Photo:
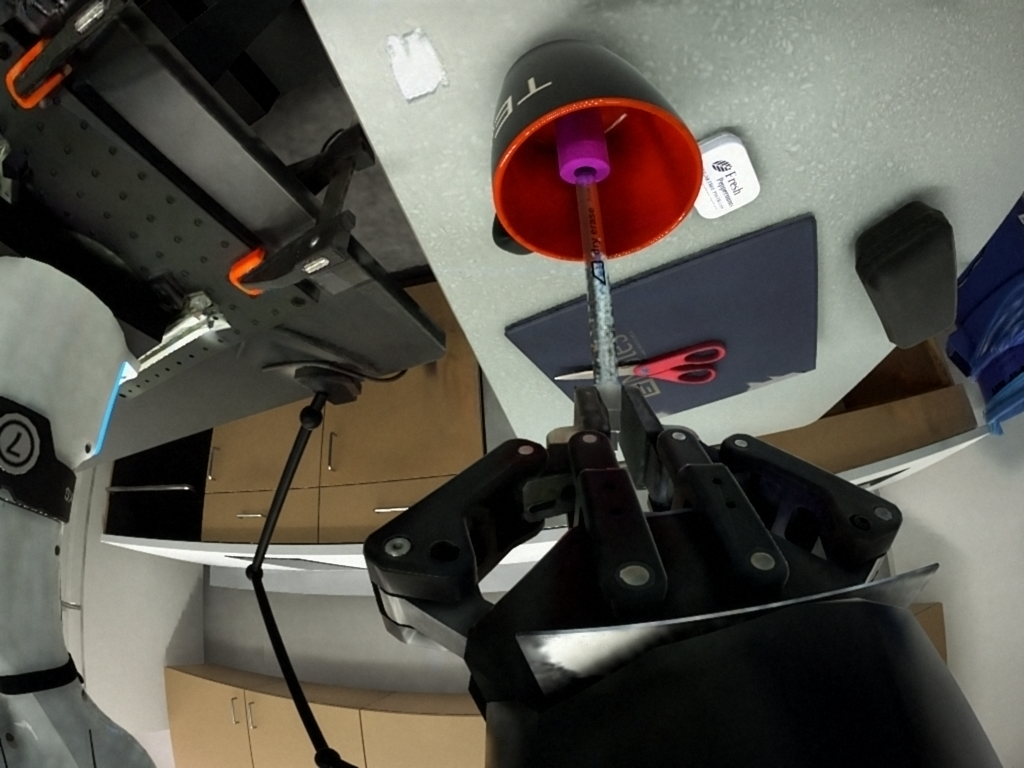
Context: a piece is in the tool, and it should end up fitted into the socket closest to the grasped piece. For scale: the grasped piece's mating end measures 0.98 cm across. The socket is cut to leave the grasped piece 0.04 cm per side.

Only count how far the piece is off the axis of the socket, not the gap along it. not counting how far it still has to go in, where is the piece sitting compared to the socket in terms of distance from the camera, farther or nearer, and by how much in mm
farther, 2 mm
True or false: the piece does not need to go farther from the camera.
True
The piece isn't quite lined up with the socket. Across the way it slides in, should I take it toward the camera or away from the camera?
toward
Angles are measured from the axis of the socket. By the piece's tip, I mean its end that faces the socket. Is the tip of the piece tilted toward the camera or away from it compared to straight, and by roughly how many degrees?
Away from the camera, 8°
